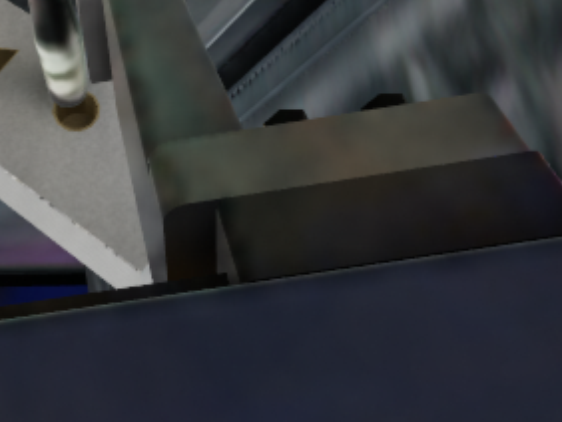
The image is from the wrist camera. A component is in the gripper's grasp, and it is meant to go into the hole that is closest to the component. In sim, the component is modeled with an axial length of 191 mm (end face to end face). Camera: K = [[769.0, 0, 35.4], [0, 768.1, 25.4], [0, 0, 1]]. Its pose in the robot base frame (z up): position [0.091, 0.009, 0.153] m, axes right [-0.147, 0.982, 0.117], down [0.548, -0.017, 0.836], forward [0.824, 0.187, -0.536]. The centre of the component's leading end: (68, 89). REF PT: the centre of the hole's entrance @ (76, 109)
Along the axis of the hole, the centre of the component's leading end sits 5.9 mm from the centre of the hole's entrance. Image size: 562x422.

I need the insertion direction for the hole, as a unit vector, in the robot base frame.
[0.97, 0.23, 0.00]
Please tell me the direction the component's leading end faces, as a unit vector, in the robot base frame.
[0.97, 0.25, -0.03]
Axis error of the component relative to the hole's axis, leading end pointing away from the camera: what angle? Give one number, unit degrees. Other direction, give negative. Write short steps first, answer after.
Leading end at (68, 89)
30 mm back along its center line: (60, 37)
If it were straight, that would be at (62, 34)
The difference has a component of 3.2 px toward the camera
At about 3.45 px/mm, that's 3.2 / 3.45 = 0.9 mm
Its tail end leans asin(0.9 / 30) = 2° that way, so its leading end points away from the camera
Final answer: +2
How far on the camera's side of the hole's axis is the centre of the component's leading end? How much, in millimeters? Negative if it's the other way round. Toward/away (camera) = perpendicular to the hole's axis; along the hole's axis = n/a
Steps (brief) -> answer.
Leading end at (68, 89), hole at (76, 109)
Gap along the axis ≈ 5.9 mm
Pushed straight in, it lands at (69, 99)
Its miss has a component of 10.9 px away from the camera
Scale that way ≈ 3.15 px/mm
Offset = 10.9 / 3.15 = 3.5 mm
Final answer: -3.5
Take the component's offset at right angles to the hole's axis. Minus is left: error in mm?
-1.7 mm
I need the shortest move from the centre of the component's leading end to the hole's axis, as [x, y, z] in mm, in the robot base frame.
[-0.4, 1.5, 3.5]
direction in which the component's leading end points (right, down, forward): [0.10, 0.50, 0.86]
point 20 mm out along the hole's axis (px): (73, 76)
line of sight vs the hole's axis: 26°
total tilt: 2°
